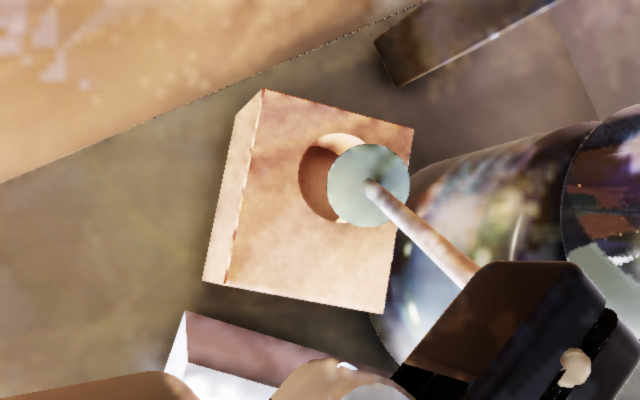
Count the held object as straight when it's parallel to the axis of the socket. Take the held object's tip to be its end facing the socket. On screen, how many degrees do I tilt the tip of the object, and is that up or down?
12°, down
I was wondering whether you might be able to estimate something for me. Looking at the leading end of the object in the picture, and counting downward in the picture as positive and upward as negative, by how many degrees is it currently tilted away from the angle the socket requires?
-12°
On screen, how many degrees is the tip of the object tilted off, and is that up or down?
12°, up
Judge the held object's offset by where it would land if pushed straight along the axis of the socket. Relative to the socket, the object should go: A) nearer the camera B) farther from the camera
A
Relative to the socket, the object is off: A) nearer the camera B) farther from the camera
B
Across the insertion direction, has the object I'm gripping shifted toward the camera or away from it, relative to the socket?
It has shifted away from the camera.
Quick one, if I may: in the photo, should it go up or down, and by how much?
Up, 5 mm
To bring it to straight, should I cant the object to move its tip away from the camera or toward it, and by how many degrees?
Tip toward the camera, 15°
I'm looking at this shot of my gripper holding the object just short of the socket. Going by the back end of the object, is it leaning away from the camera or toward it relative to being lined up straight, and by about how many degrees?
Toward the camera, 15°
